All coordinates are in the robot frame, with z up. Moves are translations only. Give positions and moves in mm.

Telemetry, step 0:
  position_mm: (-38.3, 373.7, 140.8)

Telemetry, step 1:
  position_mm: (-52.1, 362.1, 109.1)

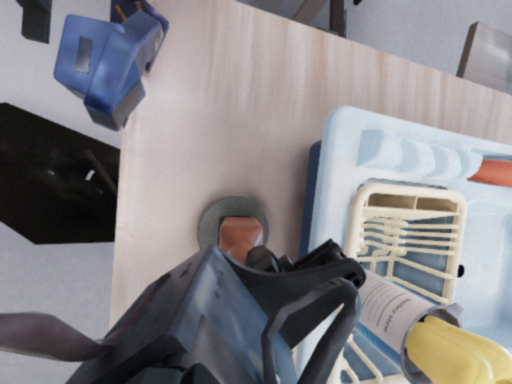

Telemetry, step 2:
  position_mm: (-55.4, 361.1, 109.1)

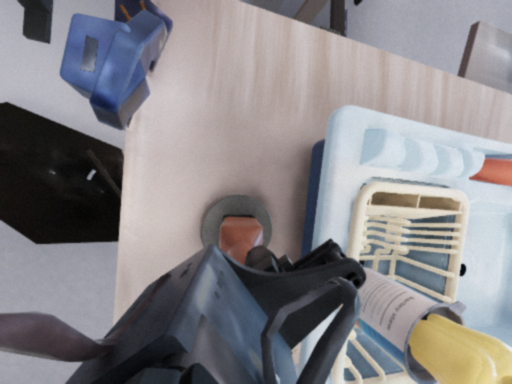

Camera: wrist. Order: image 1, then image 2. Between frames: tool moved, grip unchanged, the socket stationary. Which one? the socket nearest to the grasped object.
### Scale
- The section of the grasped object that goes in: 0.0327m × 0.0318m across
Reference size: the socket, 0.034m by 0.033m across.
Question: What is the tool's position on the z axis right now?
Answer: 109.1
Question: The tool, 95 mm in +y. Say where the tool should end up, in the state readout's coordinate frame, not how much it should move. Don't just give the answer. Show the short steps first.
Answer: Now at (-55.4, 361.1, 109.1)
Move by (0.0, 95.0, 0.0)
x: -55.4 + 0.0 = -55.4
y: 361.1 + 95.0 = 456.1
z: 109.1 + 0.0 = 109.1
So: (-55.4, 456.1, 109.1)
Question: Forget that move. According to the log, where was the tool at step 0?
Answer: (-38.3, 373.7, 140.8)
